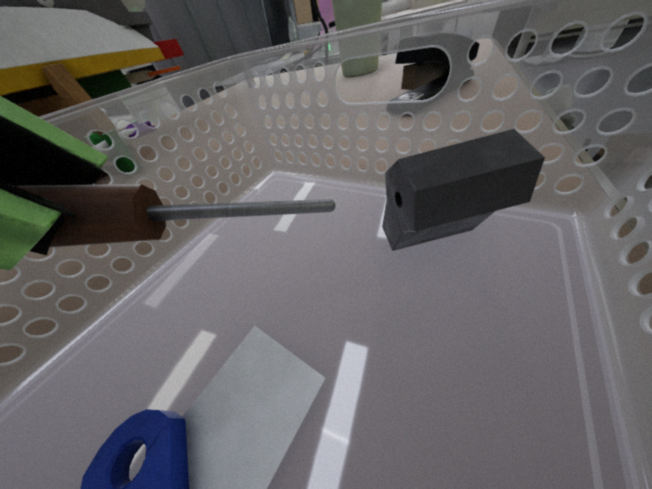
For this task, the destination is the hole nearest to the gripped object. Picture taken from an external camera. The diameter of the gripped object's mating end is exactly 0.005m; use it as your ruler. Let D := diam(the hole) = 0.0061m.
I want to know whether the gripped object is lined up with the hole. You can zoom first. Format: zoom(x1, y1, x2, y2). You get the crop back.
zoom(270, 120, 450, 300)
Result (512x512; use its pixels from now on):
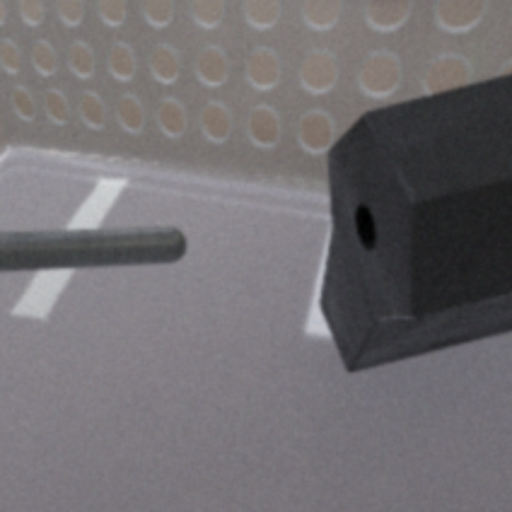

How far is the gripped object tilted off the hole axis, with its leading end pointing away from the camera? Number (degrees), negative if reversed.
13

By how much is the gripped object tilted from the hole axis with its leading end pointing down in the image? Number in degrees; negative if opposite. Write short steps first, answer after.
Leading end at (185, 244)
20 mm back along its center line: (39, 250)
If it were straight, that would be at (46, 280)
The difference has a component of 29.4 px up in the image
At about 7.55 px/mm, that's 29.4 / 7.55 = 3.9 mm
Its tail end leans asin(3.9 / 20) = 11° that way, so its leading end points down in the image
So: 11

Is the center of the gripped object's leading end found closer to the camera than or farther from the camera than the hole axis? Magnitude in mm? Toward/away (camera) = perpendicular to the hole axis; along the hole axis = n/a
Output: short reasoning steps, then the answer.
Leading end at (185, 244), hole at (365, 227)
Gap along the axis ≈ 22.6 mm
Pushed straight in, it lands at (343, 203)
Its miss has a component of 16.4 px farther from the camera
Scale that way ≈ 2.77 px/mm
Offset = 16.4 / 2.77 = 5.9 mm
So: 5.9 mm farther
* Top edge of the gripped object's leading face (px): (184, 227)
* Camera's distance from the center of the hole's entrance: 8.2 cm
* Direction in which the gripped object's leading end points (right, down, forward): [0.97, -0.09, 0.23]
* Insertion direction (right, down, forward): [0.97, -0.25, -0.01]
